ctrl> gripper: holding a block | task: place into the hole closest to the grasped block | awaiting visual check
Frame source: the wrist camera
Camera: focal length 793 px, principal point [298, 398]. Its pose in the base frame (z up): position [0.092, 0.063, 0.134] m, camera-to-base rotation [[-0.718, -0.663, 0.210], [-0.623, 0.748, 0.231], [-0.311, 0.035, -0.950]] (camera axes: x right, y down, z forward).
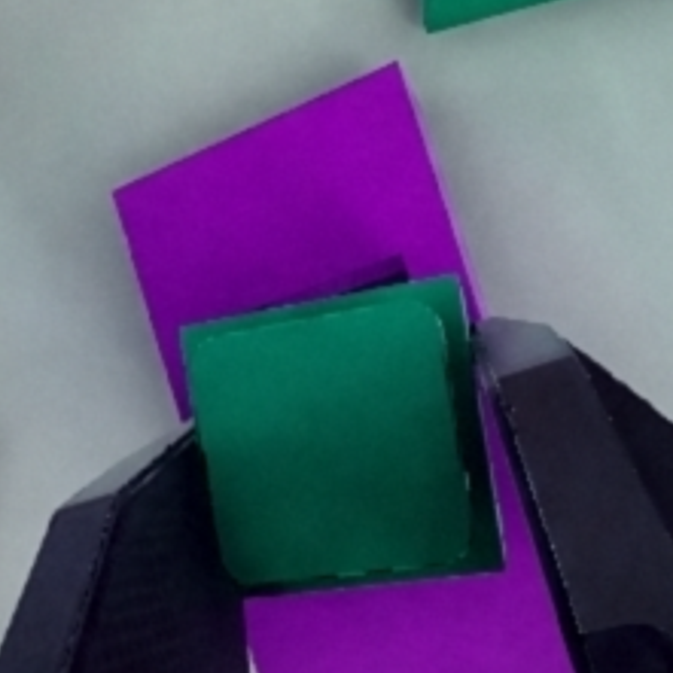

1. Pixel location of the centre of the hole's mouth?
[333, 392]
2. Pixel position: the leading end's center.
[362, 434]
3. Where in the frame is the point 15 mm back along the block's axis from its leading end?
[340, 441]
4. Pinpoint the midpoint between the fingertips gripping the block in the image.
[343, 407]
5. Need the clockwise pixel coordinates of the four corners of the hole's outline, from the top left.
[208, 325], [401, 252], [470, 465], [268, 522]
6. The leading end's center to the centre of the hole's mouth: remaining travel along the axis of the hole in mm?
14 mm
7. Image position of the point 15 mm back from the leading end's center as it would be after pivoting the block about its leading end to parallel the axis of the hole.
[330, 444]
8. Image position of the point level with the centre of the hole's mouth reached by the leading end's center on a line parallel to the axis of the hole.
[384, 426]
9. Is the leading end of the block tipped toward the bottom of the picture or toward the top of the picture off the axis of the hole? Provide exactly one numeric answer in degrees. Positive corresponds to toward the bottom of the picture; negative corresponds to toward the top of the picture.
+1.4
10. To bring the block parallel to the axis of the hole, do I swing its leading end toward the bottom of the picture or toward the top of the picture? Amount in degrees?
1.4° up
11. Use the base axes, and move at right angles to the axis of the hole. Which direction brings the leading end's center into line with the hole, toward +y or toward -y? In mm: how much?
1 mm +y
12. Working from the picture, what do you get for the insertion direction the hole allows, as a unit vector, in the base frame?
[0.00, 0.00, -1.00]
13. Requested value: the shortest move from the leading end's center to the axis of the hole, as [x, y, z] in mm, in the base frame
[9.1, 1.3, 0.0]
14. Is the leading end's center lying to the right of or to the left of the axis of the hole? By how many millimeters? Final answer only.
8 mm right
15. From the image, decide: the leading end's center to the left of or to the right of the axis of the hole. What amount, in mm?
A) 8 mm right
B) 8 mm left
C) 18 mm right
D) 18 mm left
A
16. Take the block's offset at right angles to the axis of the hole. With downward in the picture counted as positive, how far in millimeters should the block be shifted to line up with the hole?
-5 mm
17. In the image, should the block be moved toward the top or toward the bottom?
Top
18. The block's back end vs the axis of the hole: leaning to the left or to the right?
right
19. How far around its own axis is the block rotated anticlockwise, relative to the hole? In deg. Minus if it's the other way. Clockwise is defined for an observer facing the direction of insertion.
-8.5
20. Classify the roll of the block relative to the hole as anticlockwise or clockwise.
clockwise
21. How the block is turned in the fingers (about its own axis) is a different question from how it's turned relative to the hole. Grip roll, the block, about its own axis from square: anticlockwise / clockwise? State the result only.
clockwise
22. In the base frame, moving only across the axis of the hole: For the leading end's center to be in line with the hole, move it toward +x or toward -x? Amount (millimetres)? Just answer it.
9 mm +x
